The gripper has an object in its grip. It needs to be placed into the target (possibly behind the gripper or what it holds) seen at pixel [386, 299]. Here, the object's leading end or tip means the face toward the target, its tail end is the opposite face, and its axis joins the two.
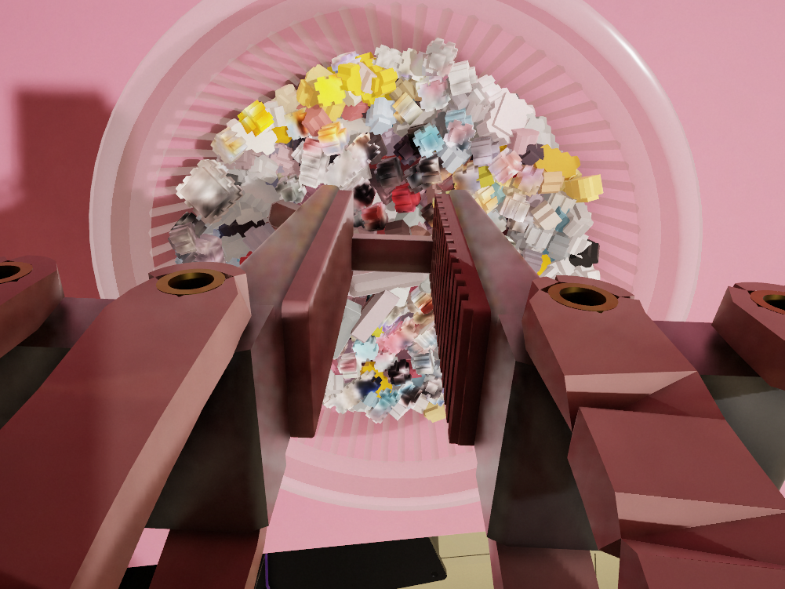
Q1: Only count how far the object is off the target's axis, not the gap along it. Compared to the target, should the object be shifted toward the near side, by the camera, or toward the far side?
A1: Toward the far side, 19 mm.
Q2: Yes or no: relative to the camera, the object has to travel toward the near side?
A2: No
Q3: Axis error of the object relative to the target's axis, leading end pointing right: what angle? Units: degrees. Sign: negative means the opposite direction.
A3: -1
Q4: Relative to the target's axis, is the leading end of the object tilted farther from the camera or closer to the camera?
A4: Farther
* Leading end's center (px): (391, 250)
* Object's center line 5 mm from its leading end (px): (391, 255)
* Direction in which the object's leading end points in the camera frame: [0.03, -0.31, 0.95]
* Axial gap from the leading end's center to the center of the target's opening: 13 mm
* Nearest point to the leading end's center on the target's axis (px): (384, 323)
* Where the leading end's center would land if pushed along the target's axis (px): (393, 232)
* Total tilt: 8°
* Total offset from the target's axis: 19 mm
